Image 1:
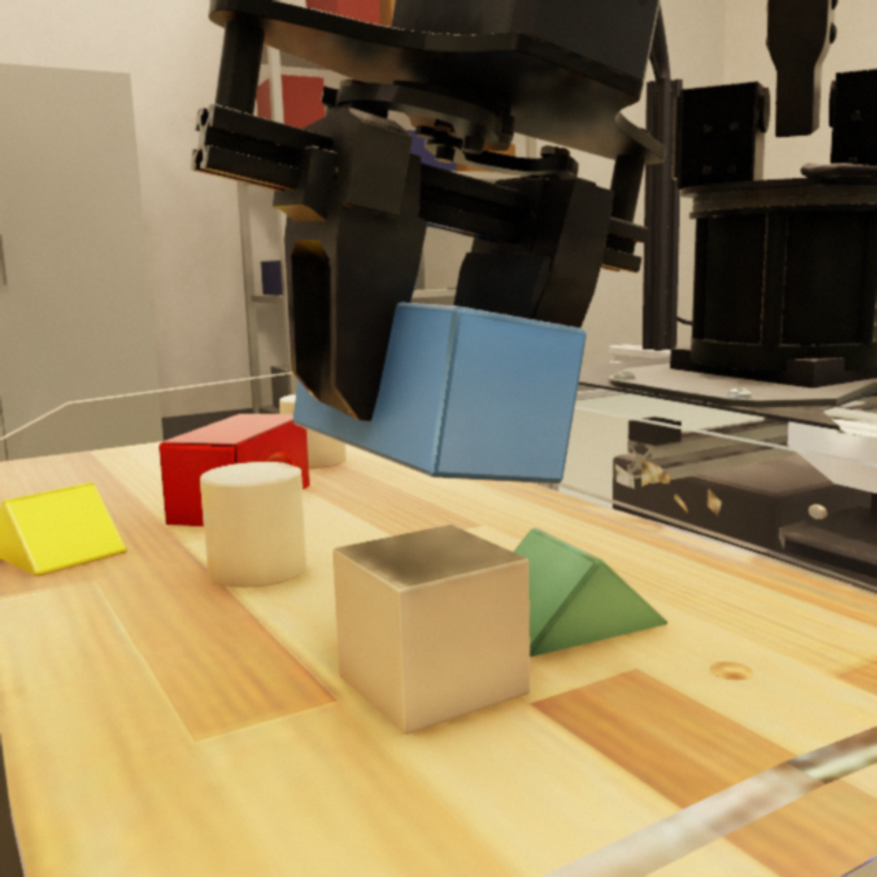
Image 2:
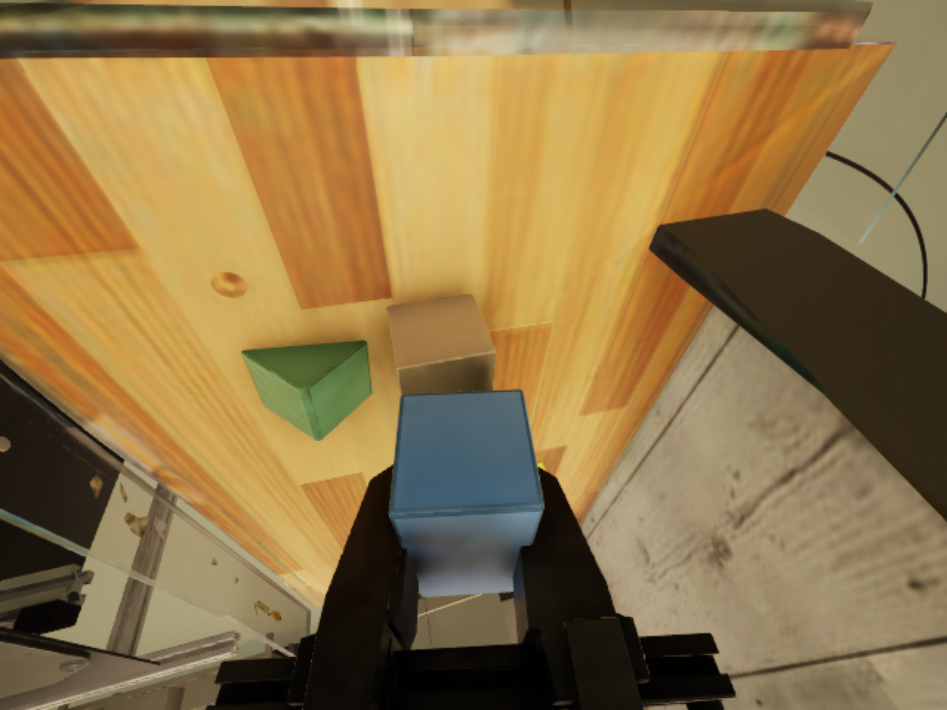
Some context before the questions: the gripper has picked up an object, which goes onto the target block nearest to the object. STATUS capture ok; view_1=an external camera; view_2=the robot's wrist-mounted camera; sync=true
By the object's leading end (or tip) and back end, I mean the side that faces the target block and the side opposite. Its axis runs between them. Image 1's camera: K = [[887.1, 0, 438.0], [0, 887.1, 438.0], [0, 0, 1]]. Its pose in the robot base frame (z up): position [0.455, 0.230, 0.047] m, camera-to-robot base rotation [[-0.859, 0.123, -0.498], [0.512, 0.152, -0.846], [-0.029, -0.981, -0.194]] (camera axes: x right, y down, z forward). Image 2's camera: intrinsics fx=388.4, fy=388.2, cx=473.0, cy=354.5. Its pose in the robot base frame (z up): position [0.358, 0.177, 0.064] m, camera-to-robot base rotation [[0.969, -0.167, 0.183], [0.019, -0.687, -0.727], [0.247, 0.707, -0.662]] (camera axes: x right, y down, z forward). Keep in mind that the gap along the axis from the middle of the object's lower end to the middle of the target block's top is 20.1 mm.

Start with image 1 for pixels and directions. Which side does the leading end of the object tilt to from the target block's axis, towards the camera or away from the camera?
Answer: towards
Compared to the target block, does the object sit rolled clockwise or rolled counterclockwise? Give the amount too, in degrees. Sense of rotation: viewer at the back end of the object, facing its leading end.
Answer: 1° counterclockwise
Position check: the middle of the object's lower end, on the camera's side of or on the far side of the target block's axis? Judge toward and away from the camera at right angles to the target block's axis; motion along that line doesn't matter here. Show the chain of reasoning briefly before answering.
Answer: Image 1: leading end at (413, 451), target block at (427, 552)
Image 2: leading end at (464, 455), target block at (449, 392)
Let g be the gap along the axis, d the offset away from image 1's camera, and s the offset to the right in image 1
s ≈ -2.1 mm
In image 1 it looks 20.2 mm out along the axis: 0.95 g + 0.32 d = 20.2
In image 2 it looks -0.6 mm across the axis (right is positive): -0.6 d - 0.8 s = -0.6
Solving: g = 20.0 mm, d = 3.8 mm
Answer: far side
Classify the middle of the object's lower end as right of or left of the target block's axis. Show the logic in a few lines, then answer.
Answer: Leading end at (413, 451), target block at (427, 552)
Gap along the axis ≈ 20.1 mm
Pushed straight on, it lands at (417, 546)
Its miss has a component of 10.2 px left
Scale that way ≈ 4.9 px/mm
Offset = 10.2 / 4.9 = 2.1 mm
Answer: left
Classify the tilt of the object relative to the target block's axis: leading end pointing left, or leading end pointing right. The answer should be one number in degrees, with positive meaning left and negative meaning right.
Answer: 10
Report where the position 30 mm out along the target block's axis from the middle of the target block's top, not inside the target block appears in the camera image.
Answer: (422, 405)
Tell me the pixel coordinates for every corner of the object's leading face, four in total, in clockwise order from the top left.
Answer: (290, 423), (401, 433), (564, 485), (431, 478)
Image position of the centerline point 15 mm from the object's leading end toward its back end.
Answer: (424, 378)
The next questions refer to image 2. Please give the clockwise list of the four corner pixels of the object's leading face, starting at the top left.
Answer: (399, 392), (523, 387), (507, 497), (423, 502)
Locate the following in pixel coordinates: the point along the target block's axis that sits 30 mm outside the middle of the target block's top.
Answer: (473, 480)
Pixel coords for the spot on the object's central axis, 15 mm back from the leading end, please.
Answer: (466, 507)
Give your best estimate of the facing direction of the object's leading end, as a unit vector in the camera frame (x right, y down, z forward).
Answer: [-0.05, -0.72, 0.69]
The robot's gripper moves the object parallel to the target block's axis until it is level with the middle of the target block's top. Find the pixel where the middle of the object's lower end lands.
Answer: (449, 400)
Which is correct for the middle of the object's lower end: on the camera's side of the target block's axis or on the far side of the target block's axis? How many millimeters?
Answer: 4.3 mm to the far side
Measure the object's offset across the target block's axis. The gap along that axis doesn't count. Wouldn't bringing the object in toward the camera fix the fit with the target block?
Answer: Yes
